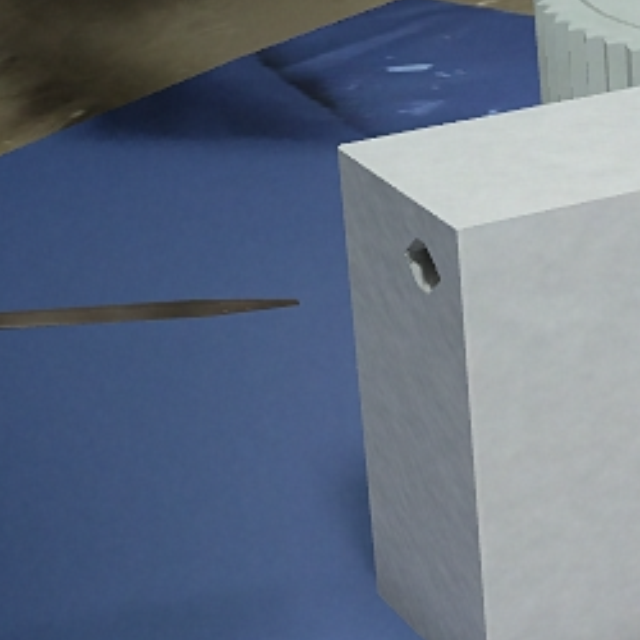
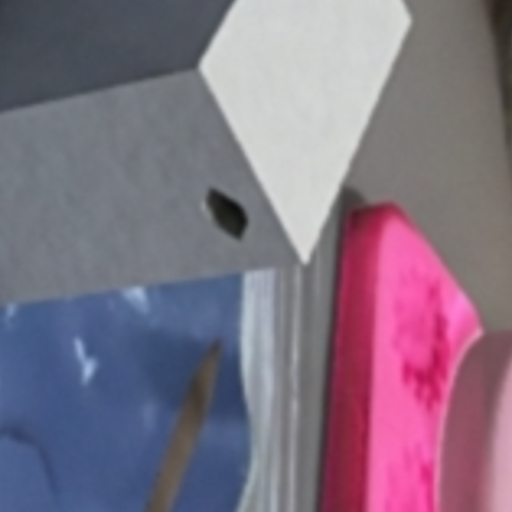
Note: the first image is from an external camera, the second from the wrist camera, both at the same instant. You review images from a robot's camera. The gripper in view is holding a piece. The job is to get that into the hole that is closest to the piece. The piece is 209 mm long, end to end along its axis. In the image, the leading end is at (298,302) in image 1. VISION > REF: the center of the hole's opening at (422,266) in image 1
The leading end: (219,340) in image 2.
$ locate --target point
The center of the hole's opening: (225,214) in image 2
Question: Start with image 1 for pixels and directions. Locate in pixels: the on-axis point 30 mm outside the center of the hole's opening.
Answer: (155,324)
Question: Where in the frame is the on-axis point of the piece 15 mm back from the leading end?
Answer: (154,311)
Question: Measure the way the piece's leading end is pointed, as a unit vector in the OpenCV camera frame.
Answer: [0.89, -0.08, 0.45]
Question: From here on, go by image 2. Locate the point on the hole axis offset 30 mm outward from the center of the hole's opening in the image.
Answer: (146,375)
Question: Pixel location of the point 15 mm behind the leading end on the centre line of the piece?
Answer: (191,419)
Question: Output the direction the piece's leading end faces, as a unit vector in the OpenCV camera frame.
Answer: [0.27, -0.60, 0.76]
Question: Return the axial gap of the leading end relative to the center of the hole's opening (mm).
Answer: 17.0
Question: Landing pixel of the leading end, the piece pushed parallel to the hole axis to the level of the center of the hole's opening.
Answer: (260,252)
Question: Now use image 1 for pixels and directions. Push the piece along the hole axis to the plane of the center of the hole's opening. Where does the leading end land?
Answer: (448,268)
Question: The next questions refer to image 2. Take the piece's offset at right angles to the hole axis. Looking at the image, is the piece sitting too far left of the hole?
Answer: No
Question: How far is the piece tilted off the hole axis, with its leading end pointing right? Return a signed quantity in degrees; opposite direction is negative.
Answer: -3.1
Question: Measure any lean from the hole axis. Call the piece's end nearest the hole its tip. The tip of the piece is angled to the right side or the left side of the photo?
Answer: It is angled to the left side.
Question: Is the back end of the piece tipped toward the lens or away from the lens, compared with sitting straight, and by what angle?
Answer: Toward the lens, 7.9°
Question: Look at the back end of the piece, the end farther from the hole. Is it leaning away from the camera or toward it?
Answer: Toward it
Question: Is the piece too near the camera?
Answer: No
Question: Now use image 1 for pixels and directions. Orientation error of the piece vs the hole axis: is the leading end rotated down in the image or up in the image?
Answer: Down
